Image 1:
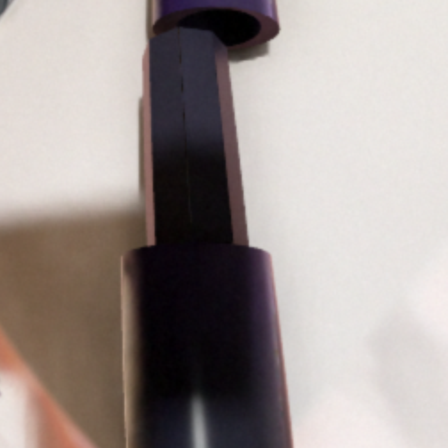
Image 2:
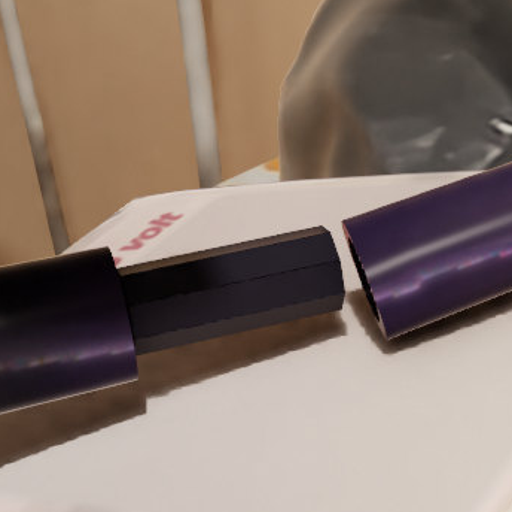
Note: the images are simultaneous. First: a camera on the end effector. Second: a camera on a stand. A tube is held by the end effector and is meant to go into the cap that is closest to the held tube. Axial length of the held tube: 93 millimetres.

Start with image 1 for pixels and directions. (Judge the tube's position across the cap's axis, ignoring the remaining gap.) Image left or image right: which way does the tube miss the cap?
Image left
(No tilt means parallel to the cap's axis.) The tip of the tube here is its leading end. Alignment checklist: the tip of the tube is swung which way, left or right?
left
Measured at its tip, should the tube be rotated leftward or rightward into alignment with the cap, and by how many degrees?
Rightward, 2°
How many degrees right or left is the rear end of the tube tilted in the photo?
2° right.
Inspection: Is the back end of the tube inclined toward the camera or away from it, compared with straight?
The back end is inclined 12° toward the camera.
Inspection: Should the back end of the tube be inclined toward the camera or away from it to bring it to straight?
The back end should be inclined 12° away from the camera.
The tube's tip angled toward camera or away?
away
